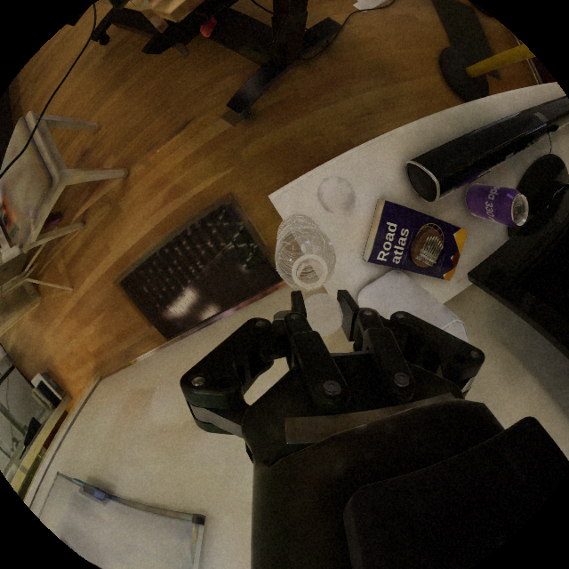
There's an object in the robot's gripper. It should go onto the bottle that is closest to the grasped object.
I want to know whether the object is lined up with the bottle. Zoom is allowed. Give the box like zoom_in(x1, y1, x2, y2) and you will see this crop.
zoom_in(260, 220, 370, 330)
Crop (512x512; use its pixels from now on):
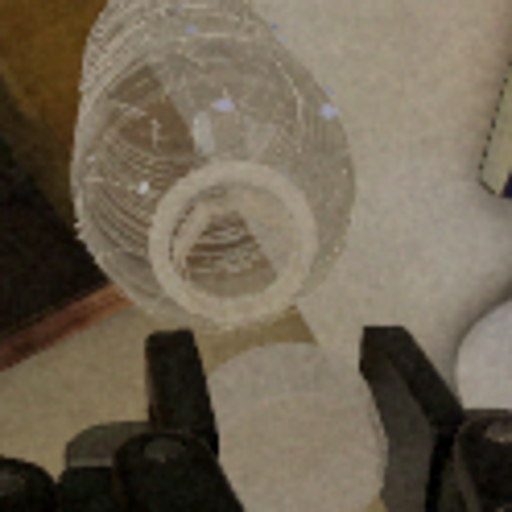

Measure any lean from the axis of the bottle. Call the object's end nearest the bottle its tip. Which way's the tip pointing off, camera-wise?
Toward the camera.

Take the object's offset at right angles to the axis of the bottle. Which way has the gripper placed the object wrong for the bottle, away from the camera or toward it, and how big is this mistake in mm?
Away from the camera, 12 mm.

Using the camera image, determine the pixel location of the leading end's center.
[280, 420]

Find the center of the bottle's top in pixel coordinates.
[240, 269]

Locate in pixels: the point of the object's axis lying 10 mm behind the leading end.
[290, 460]

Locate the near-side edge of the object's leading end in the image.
[259, 345]

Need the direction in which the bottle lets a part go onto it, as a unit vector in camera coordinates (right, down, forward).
[-0.01, -0.41, 0.91]

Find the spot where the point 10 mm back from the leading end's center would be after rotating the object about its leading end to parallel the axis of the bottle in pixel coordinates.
[290, 455]

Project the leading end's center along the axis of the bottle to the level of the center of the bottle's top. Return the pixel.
[254, 326]

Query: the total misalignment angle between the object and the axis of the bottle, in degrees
5.9
